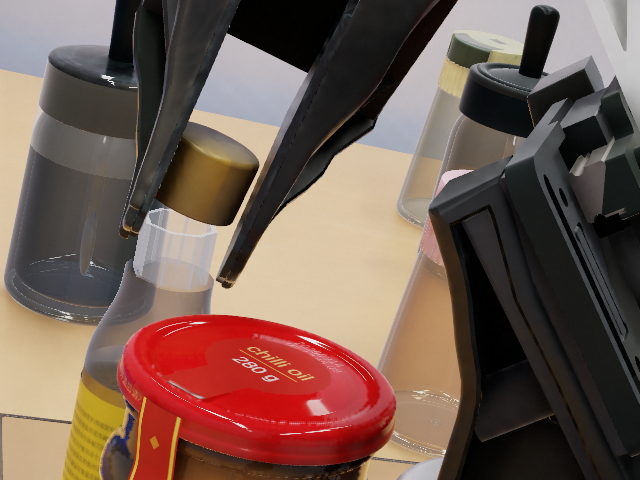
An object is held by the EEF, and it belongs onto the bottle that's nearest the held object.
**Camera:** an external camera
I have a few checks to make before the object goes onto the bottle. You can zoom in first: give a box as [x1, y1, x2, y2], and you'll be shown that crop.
[100, 80, 270, 250]
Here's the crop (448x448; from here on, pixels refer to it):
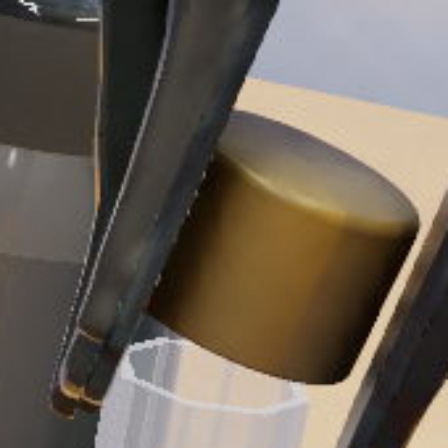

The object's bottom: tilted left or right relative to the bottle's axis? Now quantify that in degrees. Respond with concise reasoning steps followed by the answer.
Bottom at (232, 322)
10 mm back along its center line: (271, 239)
If it were straight, that would be at (250, 233)
The difference has a component of 22.0 px right
At about 9.63 px/mm, that's 22.0 / 9.63 = 2.3 mm
Its tail end leans asin(2.3 / 10) = 13° that way, so its bottom points left
Final answer: Left, 13°

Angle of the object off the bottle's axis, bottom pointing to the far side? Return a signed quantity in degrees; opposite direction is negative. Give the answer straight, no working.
-2

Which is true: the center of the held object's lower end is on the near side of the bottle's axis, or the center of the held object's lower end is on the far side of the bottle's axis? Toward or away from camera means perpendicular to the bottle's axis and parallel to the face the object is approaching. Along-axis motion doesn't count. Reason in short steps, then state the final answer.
Bottom at (232, 322), bottle at (211, 375)
Gap along the axis ≈ 3.8 mm
Pushed straight on, it lands at (225, 356)
Its miss has a component of 21.5 px to the far side
Scale that way ≈ 3.11 px/mm
Offset = 21.5 / 3.11 = 6.9 mm
Final answer: Far side

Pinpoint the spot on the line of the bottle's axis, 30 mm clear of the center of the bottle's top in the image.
(267, 102)

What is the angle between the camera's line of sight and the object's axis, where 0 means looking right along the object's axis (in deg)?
74°

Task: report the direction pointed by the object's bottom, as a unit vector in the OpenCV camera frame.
[-0.43, 0.86, 0.27]

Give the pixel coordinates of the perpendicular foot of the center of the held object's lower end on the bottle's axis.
(218, 341)

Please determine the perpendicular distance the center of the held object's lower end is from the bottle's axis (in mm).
7.0 mm
